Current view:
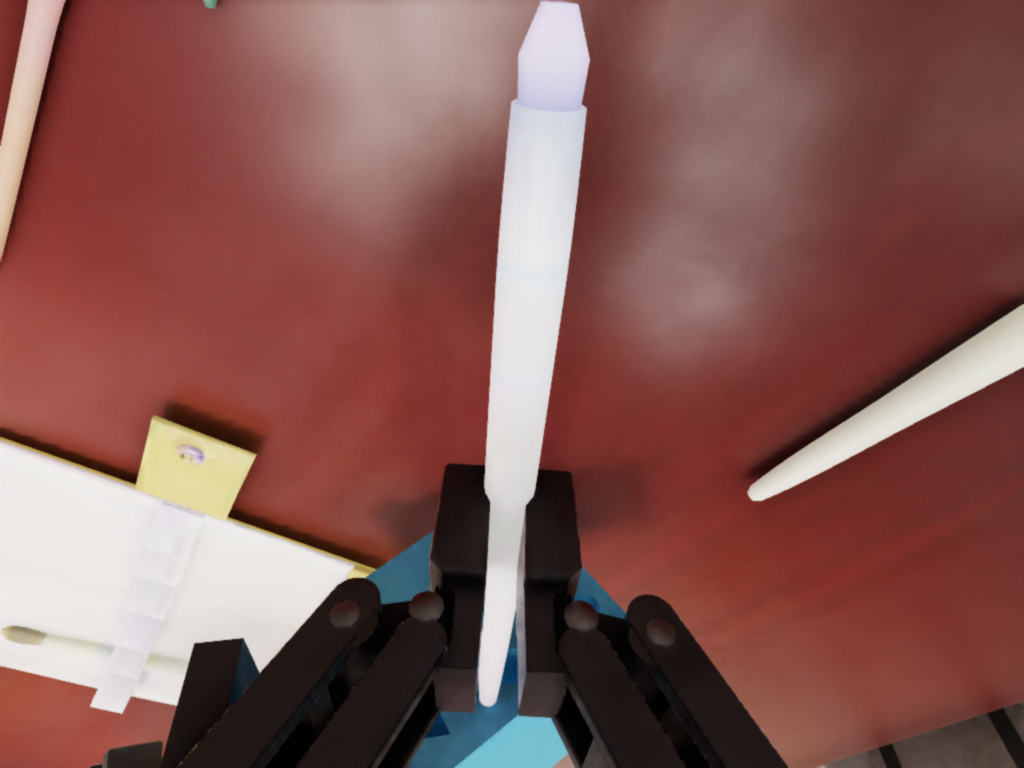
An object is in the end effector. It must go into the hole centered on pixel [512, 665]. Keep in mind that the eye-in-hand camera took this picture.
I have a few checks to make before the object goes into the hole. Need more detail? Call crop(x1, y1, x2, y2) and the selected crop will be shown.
crop(390, 588, 570, 768)
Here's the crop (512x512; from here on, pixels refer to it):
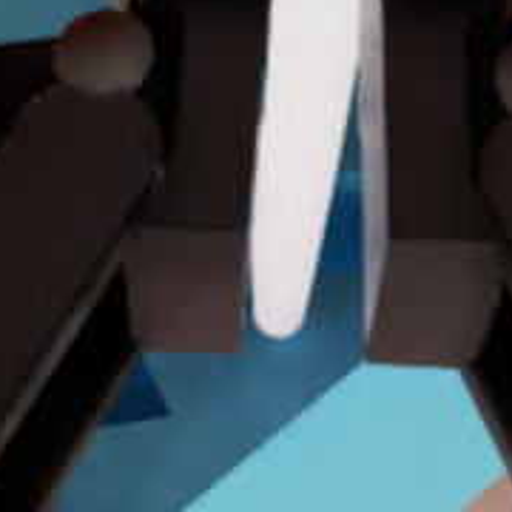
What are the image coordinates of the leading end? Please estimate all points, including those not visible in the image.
(278, 316)
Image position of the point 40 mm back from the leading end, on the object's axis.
(301, 90)
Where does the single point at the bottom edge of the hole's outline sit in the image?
(349, 272)
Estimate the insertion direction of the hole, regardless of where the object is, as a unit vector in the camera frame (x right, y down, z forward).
[0.27, 0.75, 0.60]
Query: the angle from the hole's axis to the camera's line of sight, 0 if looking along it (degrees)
29°
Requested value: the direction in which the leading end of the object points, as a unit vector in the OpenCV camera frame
[-0.07, 0.76, 0.65]
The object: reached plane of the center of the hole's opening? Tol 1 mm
Yes
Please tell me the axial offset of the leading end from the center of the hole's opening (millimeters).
0.4 mm
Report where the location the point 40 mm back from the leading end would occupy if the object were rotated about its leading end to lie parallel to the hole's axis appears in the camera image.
(113, 86)
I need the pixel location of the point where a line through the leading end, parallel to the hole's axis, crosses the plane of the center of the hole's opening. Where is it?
(280, 318)
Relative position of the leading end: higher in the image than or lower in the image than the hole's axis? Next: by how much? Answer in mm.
Lower, 7.6 mm
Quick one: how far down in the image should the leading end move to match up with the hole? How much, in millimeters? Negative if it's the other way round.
-7.6
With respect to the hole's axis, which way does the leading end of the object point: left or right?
Left
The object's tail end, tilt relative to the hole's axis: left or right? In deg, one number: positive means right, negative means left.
20
